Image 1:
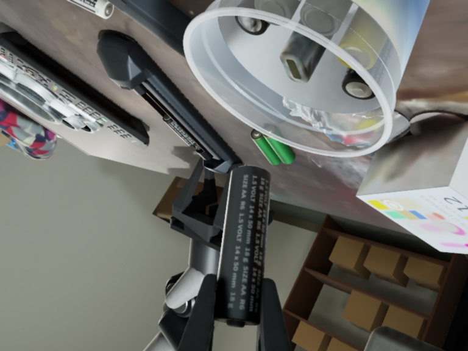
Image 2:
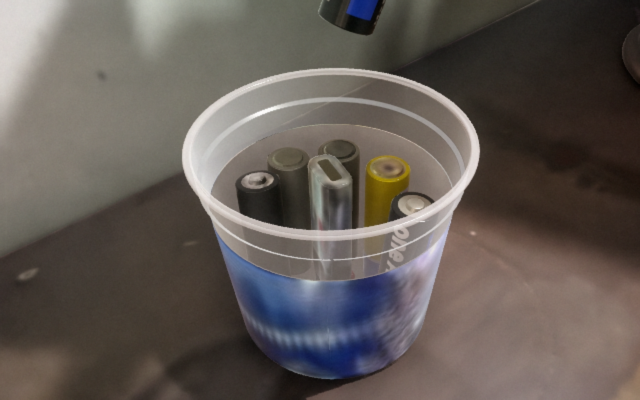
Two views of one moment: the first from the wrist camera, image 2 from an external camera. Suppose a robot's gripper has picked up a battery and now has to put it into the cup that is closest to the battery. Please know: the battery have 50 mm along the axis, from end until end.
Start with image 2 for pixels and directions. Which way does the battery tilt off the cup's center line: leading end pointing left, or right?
left

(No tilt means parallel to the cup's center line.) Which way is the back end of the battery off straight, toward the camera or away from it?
Away from the camera, by 10°.
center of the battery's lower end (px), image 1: [251, 173]
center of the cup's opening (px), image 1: [279, 96]
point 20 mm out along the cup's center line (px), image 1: [255, 141]
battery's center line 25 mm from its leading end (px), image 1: [244, 243]
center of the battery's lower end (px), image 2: [344, 25]
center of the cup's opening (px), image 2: [329, 135]
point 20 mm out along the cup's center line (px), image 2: [327, 69]
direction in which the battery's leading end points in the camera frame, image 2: [-0.34, 0.81, 0.48]
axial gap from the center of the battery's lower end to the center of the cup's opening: 31.4 mm
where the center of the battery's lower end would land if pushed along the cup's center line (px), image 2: [344, 133]
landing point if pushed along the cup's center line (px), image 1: [290, 100]
